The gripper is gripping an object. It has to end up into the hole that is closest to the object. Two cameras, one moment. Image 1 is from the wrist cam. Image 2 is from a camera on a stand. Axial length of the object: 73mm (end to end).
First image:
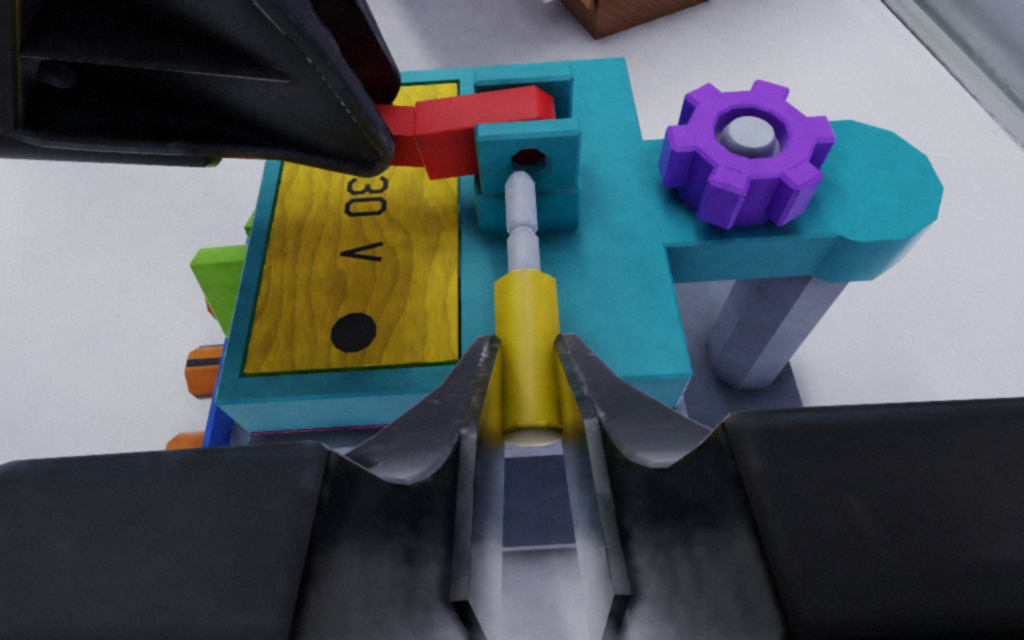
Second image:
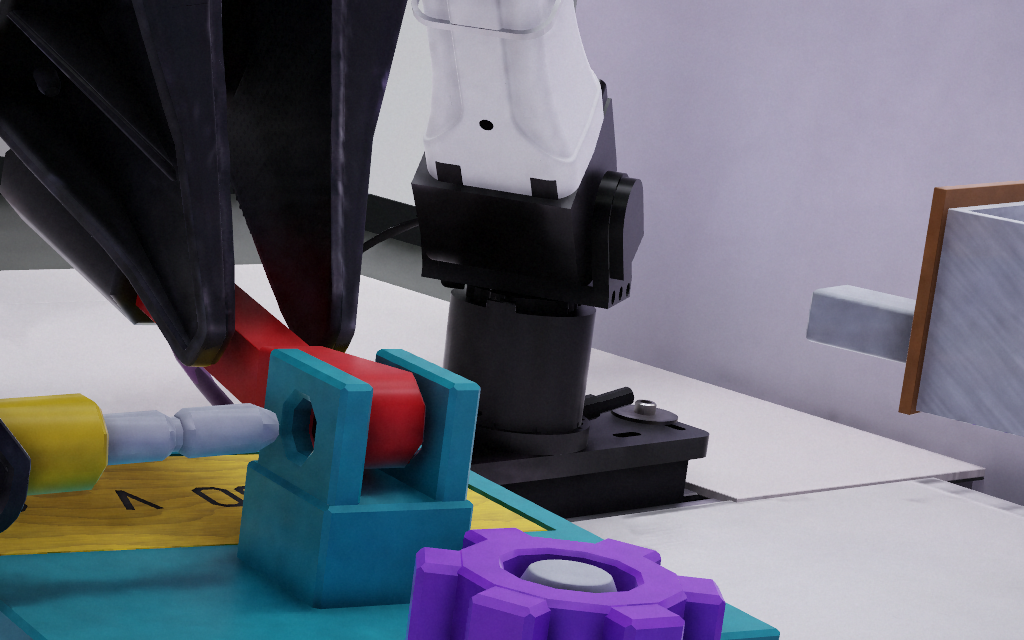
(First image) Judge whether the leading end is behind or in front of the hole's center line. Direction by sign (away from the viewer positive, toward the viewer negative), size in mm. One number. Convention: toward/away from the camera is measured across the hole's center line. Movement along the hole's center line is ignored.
0.4
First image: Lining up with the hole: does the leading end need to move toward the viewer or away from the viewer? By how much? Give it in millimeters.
toward, 0.4 mm
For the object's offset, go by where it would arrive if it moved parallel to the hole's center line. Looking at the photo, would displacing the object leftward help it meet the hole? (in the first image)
No
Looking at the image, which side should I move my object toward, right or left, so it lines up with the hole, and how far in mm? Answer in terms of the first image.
Right, 2.9 mm
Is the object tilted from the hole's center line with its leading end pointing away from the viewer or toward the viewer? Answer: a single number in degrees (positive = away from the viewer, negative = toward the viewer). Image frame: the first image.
-3
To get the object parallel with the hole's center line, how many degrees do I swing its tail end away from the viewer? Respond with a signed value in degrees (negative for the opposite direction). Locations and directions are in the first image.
-3
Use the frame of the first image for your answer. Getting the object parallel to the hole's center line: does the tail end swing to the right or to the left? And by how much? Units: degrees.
0°
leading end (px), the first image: [519, 176]
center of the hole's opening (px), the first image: [529, 165]
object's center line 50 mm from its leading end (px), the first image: [528, 343]
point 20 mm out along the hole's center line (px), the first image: [532, 222]
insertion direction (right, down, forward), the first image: [-0.03, -0.86, 0.50]
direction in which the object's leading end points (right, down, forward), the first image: [-0.04, -0.89, 0.45]
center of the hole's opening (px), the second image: [298, 427]
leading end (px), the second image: [273, 426]
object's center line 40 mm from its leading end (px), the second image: [55, 443]
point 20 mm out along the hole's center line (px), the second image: [193, 429]
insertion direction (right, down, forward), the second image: [0.84, 0.01, 0.54]
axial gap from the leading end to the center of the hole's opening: 3.5 mm
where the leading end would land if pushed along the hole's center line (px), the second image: [291, 425]
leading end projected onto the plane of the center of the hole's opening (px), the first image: [518, 167]
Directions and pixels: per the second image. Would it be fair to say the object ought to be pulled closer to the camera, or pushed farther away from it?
pulled
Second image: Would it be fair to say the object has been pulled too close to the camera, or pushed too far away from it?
pushed
